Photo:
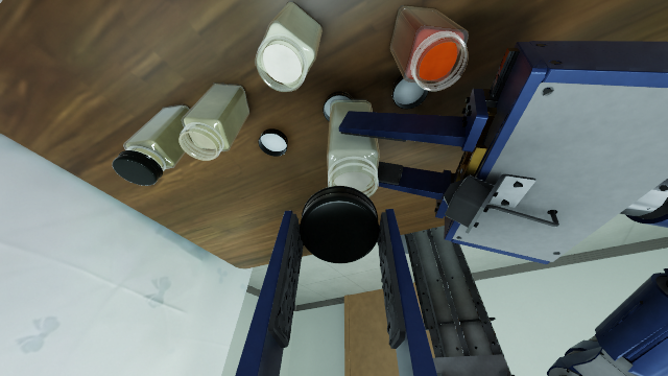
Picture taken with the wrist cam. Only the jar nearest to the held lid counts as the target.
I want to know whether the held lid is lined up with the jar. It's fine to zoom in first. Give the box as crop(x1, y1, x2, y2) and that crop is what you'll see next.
crop(260, 120, 450, 310)
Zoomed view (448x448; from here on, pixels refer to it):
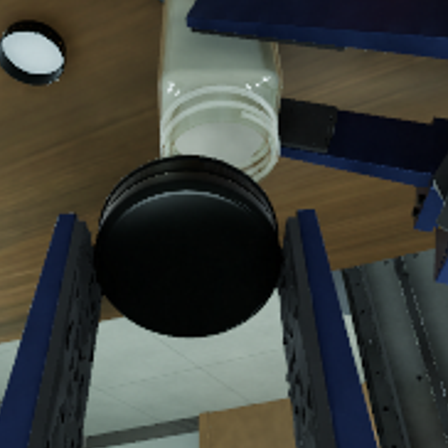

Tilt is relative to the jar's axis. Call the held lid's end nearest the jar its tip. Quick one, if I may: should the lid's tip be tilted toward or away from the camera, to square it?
Toward

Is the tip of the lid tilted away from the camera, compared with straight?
Yes

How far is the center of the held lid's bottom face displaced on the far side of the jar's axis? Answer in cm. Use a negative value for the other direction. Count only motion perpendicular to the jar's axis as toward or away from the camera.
-2.0

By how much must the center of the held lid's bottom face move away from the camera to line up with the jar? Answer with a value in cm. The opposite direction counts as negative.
+2.0
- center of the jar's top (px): x=220, y=160
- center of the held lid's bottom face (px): x=187, y=235
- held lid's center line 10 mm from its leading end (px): x=187, y=260
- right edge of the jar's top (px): x=278, y=158
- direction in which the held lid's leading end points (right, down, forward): [0.04, -0.41, 0.91]
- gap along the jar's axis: 4.3 cm
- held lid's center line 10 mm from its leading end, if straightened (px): x=187, y=273
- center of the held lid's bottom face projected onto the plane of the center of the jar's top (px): x=188, y=112
